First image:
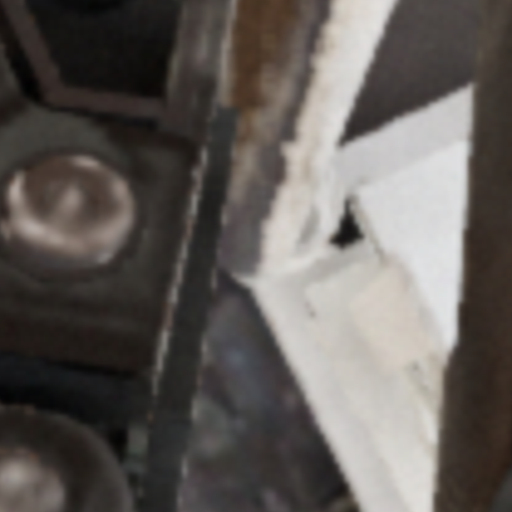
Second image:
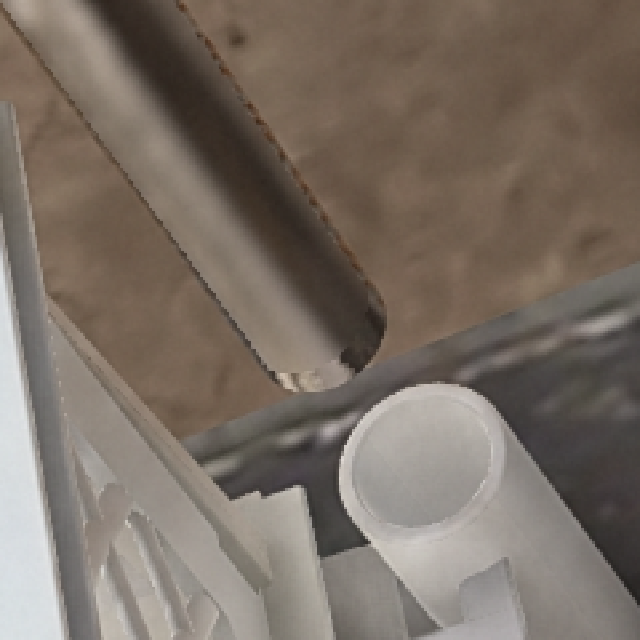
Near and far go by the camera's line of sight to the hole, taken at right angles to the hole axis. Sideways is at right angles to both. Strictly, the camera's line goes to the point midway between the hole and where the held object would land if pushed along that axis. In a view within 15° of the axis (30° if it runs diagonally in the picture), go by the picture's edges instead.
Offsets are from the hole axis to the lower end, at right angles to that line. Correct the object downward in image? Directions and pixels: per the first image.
No

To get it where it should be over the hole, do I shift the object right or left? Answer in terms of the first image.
right

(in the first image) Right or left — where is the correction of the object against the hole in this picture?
Right

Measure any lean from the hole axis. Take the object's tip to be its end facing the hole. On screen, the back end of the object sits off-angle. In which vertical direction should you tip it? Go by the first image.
Down

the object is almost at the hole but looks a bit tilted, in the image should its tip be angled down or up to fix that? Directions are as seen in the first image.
its tip should be angled up.
